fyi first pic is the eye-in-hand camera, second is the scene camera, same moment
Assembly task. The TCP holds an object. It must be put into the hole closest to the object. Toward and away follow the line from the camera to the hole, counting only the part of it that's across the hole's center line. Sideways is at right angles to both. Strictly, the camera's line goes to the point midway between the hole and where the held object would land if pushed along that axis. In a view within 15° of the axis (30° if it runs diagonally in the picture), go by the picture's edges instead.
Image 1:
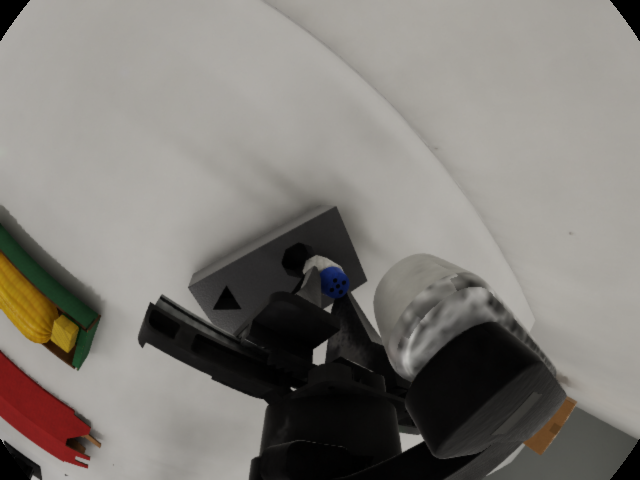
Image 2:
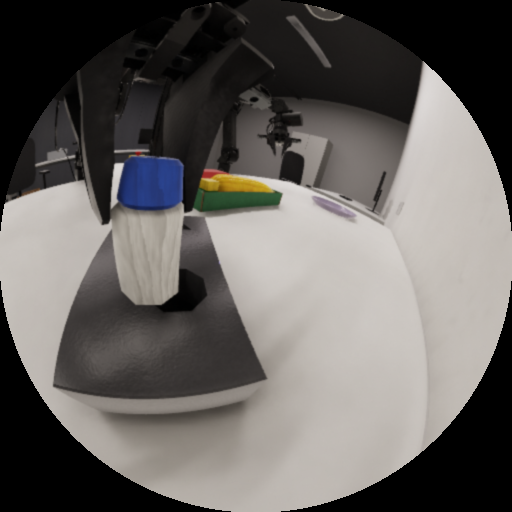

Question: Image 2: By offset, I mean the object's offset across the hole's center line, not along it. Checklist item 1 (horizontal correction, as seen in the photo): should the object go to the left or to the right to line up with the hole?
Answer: Right
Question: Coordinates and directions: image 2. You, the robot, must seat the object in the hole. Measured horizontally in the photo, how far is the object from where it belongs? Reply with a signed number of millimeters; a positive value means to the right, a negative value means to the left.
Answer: -11.0 mm
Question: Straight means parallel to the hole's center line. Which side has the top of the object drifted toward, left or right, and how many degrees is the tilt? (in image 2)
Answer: Right, 3°
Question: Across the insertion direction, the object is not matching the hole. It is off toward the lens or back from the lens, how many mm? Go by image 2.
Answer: Toward the lens, 6.9 mm.
